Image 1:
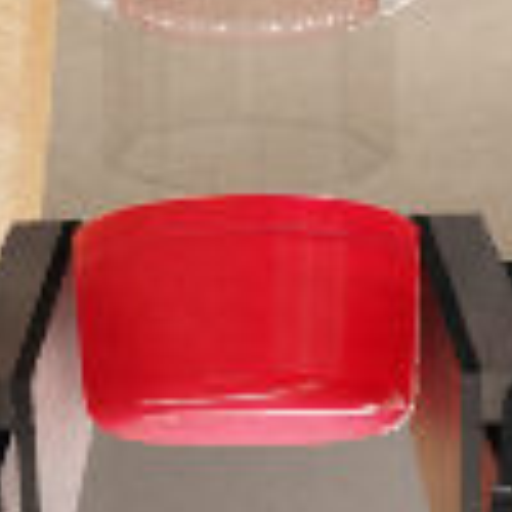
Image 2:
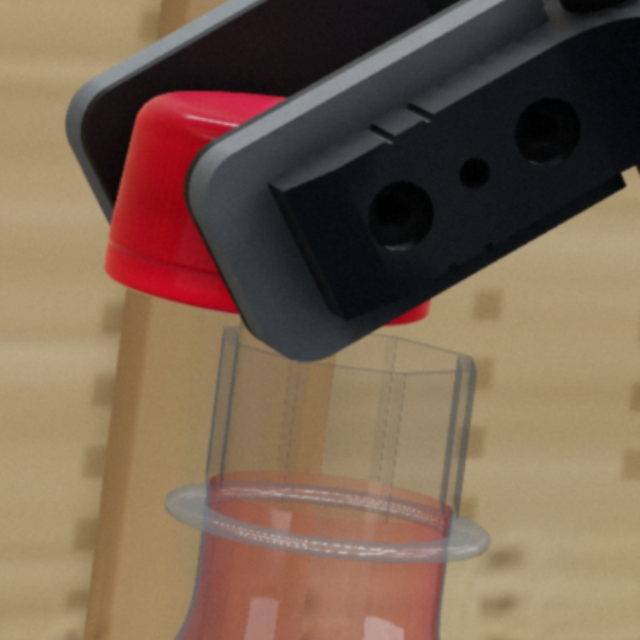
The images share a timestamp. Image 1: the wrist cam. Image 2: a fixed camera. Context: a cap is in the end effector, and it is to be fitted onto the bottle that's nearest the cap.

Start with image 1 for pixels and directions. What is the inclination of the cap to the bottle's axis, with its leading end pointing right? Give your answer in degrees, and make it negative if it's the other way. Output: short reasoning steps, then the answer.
Leading end at (245, 234)
10 mm back along its center line: (247, 342)
If it were straight, that would be at (246, 343)
The difference has a component of 1.7 px right
At about 11.02 px/mm, that's 1.7 / 11.02 = 0.2 mm
Its rear end leans asin(0.2 / 10) = 1° that way, so its leading end points left
=> -1

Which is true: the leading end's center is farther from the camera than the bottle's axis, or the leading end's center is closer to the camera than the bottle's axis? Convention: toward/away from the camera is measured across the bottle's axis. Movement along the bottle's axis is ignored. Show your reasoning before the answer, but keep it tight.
Image 1: leading end at (245, 234), bottle at (248, 159)
Image 2: leading end at (265, 294), bottle at (348, 349)
Let g be the gap along the axis, d the offset away from image 1's camera, and s the offset to the right in image 1
s ≈ -0.3 mm
In image 1 it looks 7.0 mm out along the axis: 0.97 g + 0.26 d = 7.0
In image 2 it looks -8.6 mm across the axis (right is positive): -0.94 d + 0.35 s = -8.6
Solving: g = 4.8 mm, d = 9.0 mm
=> farther

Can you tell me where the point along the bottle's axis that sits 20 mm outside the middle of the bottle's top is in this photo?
(250, 388)

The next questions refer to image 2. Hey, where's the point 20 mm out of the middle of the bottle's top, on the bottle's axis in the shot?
(374, 146)

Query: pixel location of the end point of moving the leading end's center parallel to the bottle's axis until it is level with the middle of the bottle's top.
(260, 342)

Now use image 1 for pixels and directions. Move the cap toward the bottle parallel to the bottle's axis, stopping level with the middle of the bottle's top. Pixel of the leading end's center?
(245, 185)
